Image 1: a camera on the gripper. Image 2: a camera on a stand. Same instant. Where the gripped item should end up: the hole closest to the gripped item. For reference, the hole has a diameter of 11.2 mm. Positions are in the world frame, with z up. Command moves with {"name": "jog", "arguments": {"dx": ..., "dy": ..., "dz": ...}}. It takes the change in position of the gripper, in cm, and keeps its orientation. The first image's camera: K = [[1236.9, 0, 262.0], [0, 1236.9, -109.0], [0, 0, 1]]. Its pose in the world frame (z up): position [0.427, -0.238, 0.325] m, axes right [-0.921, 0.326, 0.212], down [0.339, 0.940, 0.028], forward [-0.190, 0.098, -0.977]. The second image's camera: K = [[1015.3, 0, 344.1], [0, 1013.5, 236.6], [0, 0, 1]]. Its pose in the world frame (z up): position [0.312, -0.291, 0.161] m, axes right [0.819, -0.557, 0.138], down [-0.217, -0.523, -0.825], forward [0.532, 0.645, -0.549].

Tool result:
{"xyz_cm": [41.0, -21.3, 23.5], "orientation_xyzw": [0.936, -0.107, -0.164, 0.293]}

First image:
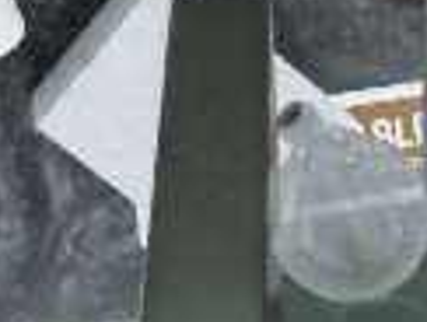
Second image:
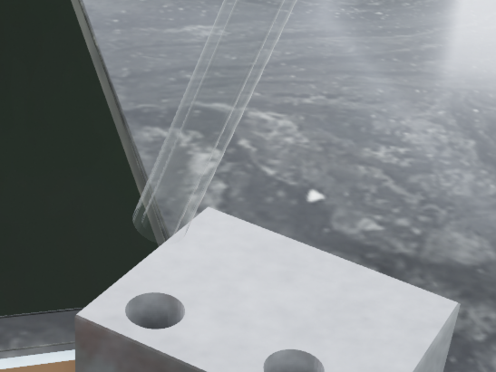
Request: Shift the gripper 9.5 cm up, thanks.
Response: {"name": "jog", "arguments": {"dx": 0.0, "dy": 0.0, "dz": 9.5}}
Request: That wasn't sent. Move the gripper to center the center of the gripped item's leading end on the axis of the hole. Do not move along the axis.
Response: {"name": "jog", "arguments": {"dx": 0.0, "dy": 0.0, "dz": 0.0}}
